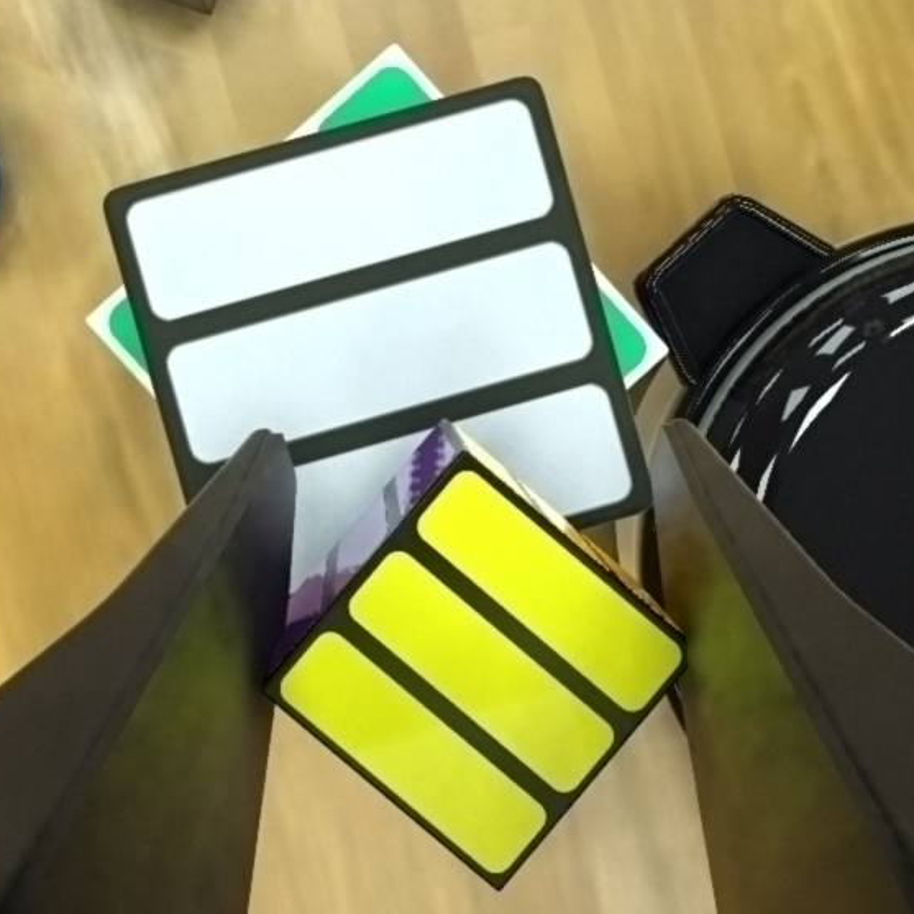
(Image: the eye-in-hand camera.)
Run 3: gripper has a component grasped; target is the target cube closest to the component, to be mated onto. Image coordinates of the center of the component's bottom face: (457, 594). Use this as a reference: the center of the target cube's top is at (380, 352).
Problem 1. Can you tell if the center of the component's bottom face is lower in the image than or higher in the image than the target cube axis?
lower
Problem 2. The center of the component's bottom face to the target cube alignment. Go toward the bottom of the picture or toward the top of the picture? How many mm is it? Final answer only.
up, 27 mm
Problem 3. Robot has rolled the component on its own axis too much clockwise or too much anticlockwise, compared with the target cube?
anticlockwise
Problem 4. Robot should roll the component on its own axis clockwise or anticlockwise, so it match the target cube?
clockwise
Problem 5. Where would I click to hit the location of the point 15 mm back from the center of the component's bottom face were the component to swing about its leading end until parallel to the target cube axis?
(469, 631)
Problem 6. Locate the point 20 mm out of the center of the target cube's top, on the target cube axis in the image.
(383, 363)
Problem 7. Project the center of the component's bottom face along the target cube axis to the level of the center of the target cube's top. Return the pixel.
(452, 575)
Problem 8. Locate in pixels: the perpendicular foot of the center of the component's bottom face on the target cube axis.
(381, 356)
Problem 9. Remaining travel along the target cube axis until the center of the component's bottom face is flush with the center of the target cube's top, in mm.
Hard to tell when looking along the axis: about 5 to 21 mm. A side view would settle it.
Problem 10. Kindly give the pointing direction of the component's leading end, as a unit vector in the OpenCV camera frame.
[-0.03, 0.00, 1.00]
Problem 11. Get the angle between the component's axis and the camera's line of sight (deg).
14°
